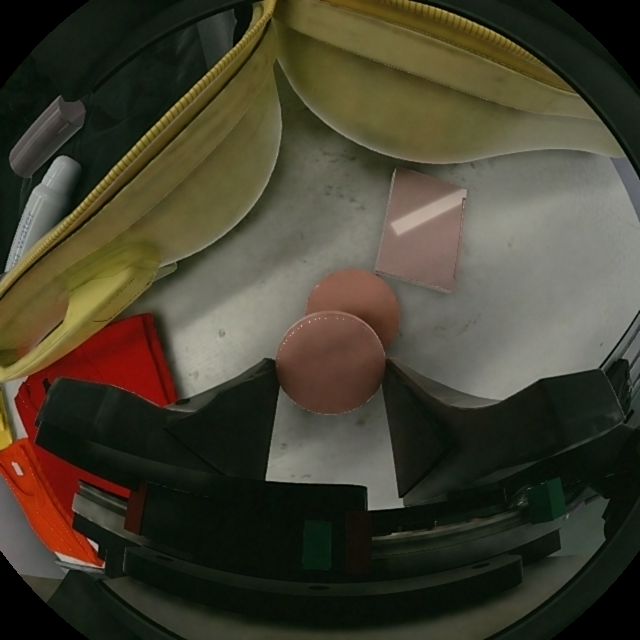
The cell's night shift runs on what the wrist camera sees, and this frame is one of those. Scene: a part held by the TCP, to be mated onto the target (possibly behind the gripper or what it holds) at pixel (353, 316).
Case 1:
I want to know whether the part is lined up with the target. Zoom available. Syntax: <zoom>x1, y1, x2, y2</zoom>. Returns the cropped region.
<zoom>210, 230, 500, 520</zoom>
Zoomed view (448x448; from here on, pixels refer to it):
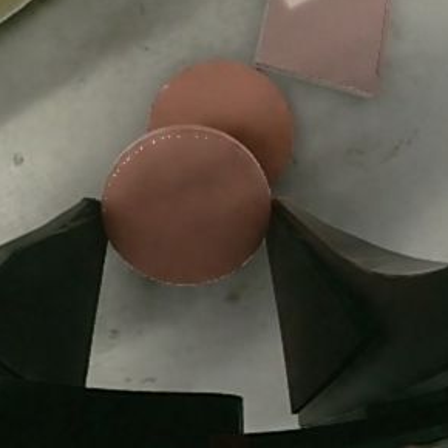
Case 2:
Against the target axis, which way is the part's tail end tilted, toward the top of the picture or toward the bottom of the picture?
down
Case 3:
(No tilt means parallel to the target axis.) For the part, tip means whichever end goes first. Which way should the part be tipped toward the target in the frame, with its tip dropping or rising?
dropping
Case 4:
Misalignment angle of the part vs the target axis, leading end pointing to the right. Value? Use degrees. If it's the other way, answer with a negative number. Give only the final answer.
-1
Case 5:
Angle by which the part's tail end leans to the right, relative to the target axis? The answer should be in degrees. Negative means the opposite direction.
1
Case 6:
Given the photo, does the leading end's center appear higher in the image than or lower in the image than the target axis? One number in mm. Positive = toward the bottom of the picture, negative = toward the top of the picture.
24.5
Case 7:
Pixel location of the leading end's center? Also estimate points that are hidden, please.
(186, 205)
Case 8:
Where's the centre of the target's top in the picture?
(220, 133)
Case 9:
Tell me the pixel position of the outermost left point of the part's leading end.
(104, 204)
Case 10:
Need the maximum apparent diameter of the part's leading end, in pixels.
163
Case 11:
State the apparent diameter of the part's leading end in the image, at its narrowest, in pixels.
149
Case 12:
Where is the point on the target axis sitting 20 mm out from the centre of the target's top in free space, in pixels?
(226, 133)
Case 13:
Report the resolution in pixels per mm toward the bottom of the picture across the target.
2.6
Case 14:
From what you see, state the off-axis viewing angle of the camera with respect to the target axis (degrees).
5
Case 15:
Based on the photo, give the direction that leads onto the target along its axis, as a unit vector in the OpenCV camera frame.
[0.04, -0.02, 1.00]
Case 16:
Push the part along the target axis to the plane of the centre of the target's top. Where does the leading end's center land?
(185, 197)
